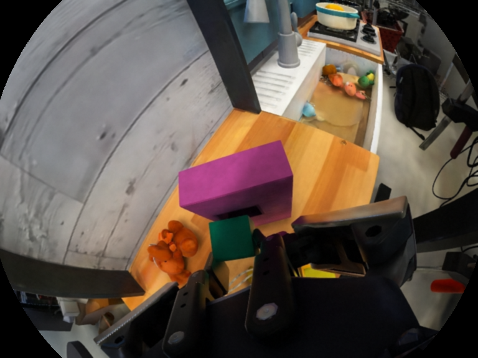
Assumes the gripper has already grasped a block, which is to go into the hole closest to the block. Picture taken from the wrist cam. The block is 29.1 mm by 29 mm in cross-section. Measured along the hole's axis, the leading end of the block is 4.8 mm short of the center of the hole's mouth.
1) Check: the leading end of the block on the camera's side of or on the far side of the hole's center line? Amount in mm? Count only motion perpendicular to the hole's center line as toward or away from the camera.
Unclear from this view: probably between 12 mm to the camera's side and 2 mm to the far side. I'd look again from closer, or from another side.

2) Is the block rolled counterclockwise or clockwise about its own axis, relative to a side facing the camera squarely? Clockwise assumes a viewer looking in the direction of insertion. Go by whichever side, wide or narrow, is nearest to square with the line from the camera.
counterclockwise

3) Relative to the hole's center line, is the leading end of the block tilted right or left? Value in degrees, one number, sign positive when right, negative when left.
1

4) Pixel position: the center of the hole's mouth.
(241, 215)

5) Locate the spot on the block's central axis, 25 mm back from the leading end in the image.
(237, 253)

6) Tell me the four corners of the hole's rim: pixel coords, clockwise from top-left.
(215, 215), (256, 205), (262, 214), (229, 222)

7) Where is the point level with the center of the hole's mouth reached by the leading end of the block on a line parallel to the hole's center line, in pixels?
(231, 216)

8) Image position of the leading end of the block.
(232, 222)
